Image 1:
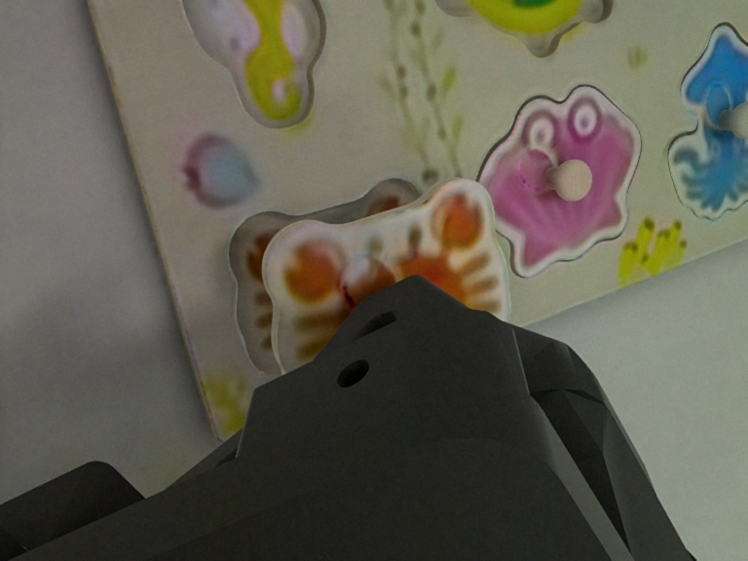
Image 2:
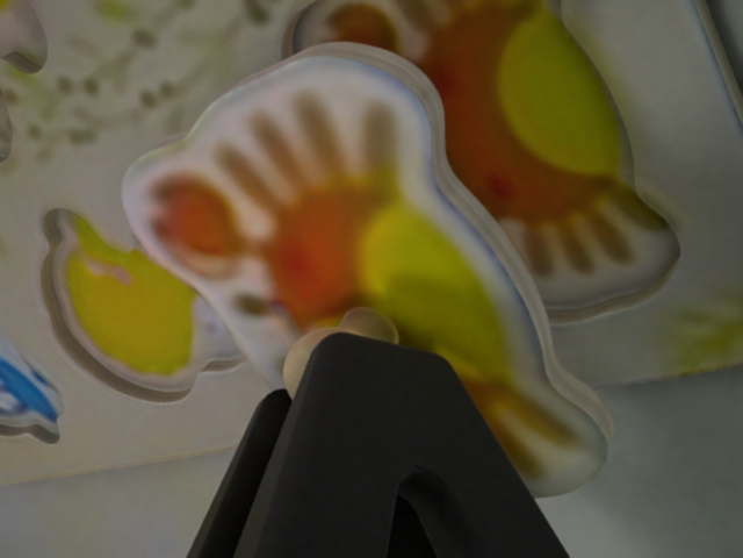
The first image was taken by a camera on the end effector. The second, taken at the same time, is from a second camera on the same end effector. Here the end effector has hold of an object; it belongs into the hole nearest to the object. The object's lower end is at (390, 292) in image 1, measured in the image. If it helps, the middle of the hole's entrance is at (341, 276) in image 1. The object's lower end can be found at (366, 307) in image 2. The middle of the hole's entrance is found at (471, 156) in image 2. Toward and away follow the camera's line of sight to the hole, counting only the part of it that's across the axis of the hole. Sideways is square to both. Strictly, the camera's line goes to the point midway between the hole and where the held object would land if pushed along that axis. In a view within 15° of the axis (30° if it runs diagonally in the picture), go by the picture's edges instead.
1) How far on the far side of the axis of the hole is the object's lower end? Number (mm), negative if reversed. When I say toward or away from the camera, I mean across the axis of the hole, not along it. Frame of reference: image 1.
-4.4
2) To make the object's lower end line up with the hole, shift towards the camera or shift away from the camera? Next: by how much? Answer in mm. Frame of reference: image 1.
Away, 4.4 mm
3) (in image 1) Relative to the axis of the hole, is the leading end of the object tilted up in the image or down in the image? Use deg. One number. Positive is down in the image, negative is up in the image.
-1.3
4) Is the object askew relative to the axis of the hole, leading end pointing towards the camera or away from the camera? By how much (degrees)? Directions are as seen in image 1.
Away, 1.2°
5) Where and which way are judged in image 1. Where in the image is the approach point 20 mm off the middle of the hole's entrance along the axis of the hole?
(378, 292)
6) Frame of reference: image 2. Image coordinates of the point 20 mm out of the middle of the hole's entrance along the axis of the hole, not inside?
(418, 228)
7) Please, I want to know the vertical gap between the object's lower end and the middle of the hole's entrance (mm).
32.1 mm
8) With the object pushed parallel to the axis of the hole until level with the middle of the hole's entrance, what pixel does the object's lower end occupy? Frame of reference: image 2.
(459, 180)
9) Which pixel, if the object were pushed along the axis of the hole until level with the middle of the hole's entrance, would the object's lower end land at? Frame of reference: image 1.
(329, 266)
